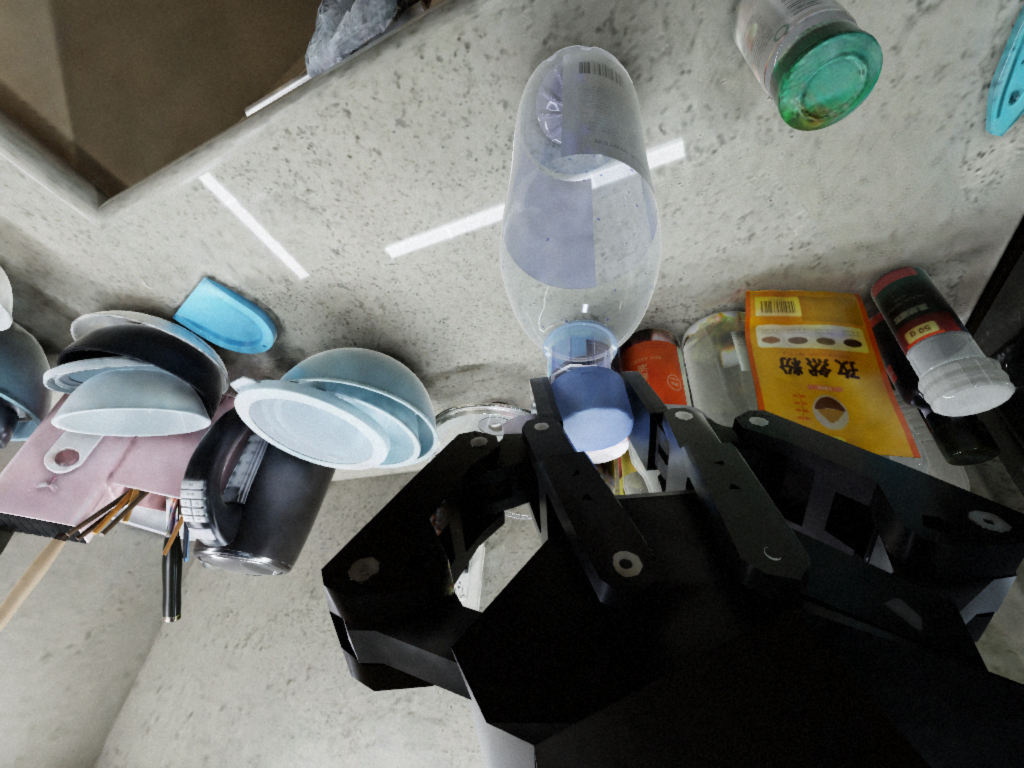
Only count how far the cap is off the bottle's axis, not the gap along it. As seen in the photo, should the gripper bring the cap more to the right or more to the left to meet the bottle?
It should bring it more to the left.

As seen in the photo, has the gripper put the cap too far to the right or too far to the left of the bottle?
It has put it too far to the right.

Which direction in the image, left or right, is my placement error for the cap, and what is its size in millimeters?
Right, 1.9 mm

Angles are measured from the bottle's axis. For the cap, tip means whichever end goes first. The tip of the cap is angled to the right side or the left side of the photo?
It is angled to the left side.

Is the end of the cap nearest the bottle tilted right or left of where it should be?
left

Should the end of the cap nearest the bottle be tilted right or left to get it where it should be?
right

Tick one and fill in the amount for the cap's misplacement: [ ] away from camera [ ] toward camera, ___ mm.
Away from camera, 1.4 mm

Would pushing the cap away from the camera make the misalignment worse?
Yes

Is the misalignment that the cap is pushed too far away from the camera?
Yes

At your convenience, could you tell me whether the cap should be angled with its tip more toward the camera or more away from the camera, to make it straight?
Toward
